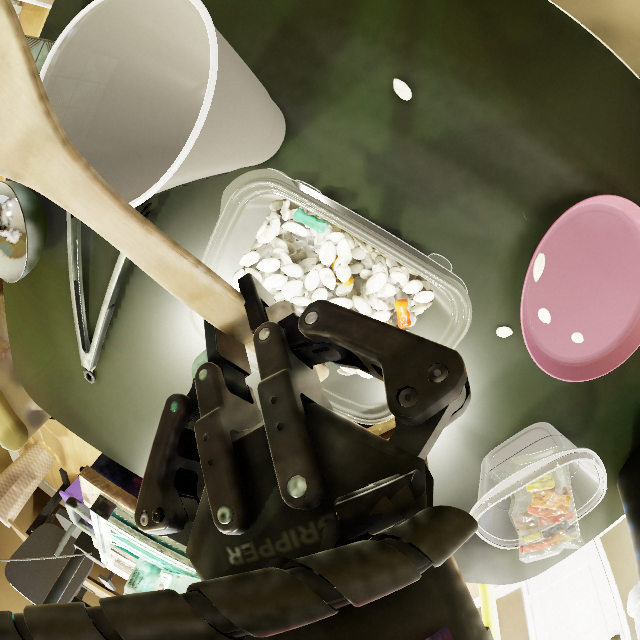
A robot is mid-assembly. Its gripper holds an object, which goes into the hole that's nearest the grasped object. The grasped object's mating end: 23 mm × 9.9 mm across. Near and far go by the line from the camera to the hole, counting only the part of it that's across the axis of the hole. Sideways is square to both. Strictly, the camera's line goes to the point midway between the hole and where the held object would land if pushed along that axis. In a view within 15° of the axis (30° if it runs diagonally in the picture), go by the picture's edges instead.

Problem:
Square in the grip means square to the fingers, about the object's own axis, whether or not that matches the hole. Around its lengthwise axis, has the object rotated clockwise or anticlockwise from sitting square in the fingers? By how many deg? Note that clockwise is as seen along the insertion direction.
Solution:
7 degrees anticlockwise
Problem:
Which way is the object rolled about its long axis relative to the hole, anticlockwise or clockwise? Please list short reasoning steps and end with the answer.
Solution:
Across its leading end, its midline runs from (311, 382) to (324, 372)
Matched to the hole, that would run from (310, 380) to (325, 374)
So it's rolled about 12° anticlockwise
=> Anticlockwise
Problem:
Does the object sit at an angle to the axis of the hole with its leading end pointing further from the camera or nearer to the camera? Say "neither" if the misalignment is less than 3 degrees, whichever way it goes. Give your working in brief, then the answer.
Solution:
If it were straight, the object would be seen about 47° from end-on
It's seen about 24° from end-on
Its back end leans 47 - 24 = 23° nearer to the camera, so its leading end points further from the camera
=> Further
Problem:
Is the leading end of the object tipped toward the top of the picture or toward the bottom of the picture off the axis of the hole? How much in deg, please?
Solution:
3 degrees up
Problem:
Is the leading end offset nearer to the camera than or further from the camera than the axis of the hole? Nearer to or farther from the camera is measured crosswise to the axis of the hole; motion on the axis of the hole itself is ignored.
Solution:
Further
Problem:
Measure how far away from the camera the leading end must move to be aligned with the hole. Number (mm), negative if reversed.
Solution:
-4.7
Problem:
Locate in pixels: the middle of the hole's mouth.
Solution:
(383, 433)
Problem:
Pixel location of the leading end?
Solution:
(318, 377)
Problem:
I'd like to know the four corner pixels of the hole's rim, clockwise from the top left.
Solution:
(369, 433), (394, 420), (398, 433), (372, 445)
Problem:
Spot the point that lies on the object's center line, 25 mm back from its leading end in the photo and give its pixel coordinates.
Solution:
(305, 368)
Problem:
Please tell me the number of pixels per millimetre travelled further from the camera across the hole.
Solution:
0.9
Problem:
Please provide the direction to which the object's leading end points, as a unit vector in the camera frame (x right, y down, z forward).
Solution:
[0.34, 0.38, 0.86]
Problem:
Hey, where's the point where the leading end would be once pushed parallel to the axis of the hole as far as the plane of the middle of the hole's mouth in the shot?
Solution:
(380, 430)
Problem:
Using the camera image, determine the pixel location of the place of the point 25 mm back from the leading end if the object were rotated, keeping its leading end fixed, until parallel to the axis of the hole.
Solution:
(297, 359)
